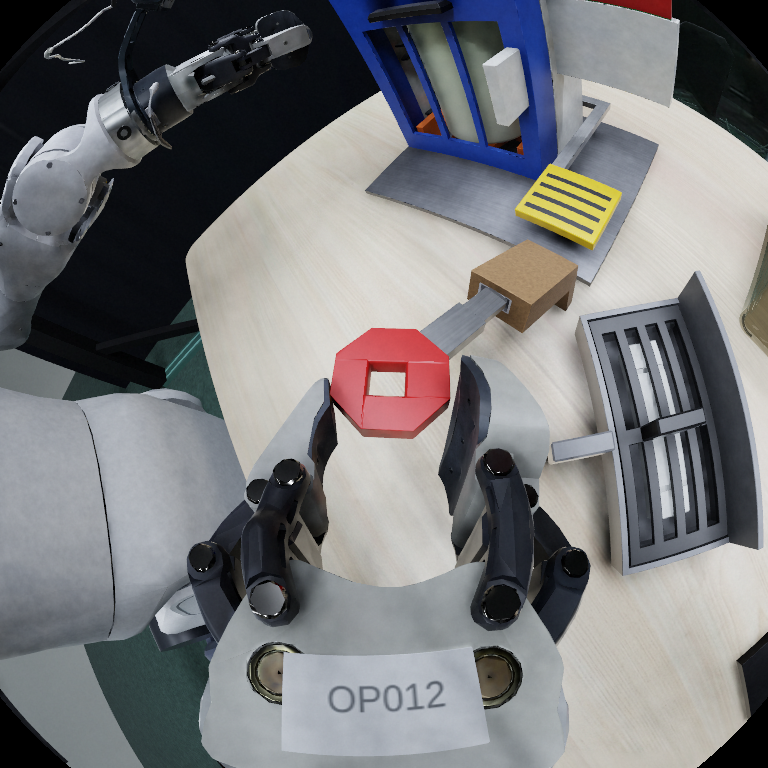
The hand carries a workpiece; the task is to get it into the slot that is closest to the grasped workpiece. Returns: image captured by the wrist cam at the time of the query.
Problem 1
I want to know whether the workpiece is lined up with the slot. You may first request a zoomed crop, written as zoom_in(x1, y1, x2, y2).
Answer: zoom_in(410, 240, 540, 370)
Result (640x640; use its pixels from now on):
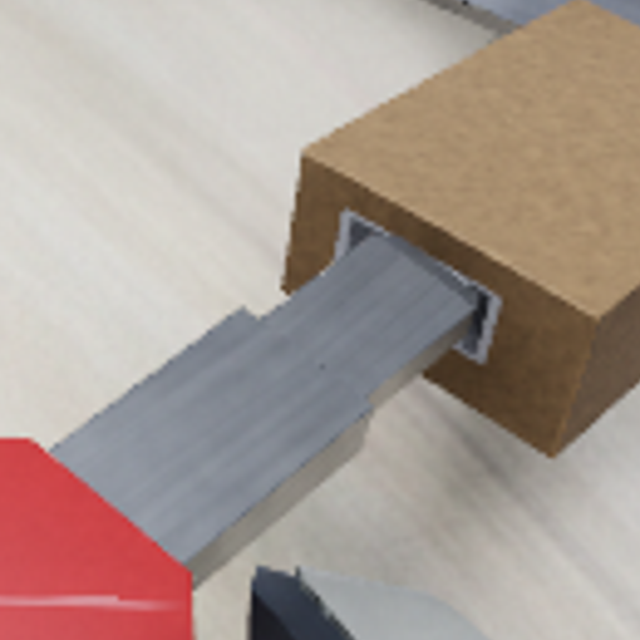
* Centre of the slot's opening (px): [413, 285]
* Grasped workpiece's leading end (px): [438, 269]
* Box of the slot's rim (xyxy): [340, 216, 491, 356]
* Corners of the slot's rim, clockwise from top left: [351, 216], [491, 296], [475, 356], [340, 275]
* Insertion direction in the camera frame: [0.75, -0.54, 0.39]
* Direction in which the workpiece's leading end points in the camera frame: [0.75, -0.59, 0.29]
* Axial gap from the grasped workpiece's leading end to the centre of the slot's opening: 2.0 mm
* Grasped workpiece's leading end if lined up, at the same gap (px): [402, 293]
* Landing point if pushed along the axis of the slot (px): [449, 261]
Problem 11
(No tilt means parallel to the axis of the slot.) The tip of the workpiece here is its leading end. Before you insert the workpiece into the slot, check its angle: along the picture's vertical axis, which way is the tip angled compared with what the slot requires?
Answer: Up
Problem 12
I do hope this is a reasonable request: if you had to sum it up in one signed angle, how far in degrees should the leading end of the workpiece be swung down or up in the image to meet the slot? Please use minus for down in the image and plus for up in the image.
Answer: -3°
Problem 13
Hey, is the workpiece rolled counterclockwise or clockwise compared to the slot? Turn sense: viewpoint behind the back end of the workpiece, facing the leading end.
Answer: Clockwise
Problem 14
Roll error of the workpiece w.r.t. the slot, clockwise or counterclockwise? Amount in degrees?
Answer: Clockwise, 7°
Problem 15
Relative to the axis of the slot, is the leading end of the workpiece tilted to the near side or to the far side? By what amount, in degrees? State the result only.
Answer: Near side, 7°
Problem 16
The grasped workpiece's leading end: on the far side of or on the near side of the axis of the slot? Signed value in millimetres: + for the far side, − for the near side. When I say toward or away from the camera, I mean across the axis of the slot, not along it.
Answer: -5.6
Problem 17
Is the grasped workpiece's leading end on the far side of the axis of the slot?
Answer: No
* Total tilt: 7°
